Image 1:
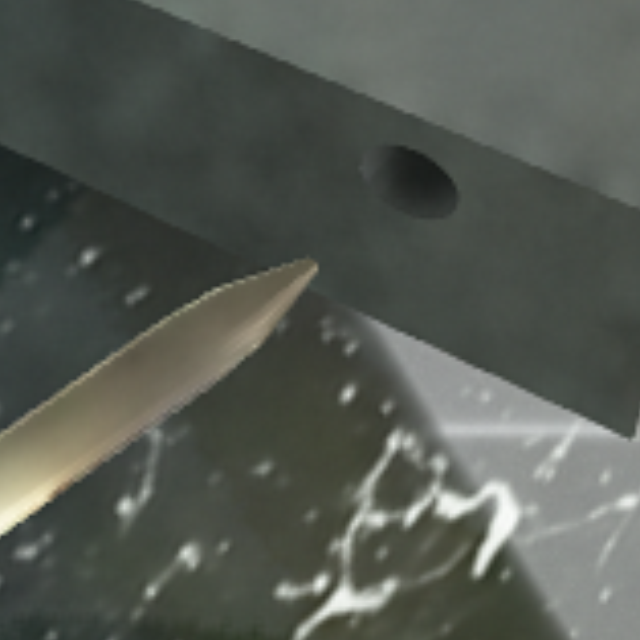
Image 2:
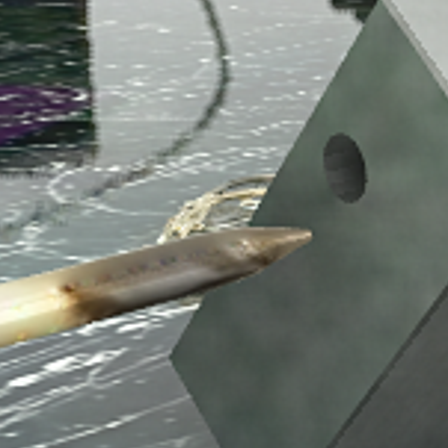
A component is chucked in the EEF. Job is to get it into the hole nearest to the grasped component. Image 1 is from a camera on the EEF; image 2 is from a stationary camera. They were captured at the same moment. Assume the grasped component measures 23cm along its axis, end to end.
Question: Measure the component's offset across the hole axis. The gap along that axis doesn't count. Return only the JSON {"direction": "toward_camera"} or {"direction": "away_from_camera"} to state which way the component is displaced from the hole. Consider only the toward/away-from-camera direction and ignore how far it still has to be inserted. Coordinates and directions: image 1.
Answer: {"direction": "away_from_camera"}
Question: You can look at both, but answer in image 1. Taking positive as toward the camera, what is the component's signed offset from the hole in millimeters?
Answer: -4.9 mm
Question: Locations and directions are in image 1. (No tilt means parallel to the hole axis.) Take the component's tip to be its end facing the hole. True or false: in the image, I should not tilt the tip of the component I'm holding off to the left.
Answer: False
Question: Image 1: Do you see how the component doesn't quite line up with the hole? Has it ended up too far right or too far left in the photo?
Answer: It's ended up too far left.
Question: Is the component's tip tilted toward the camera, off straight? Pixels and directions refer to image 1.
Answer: No.
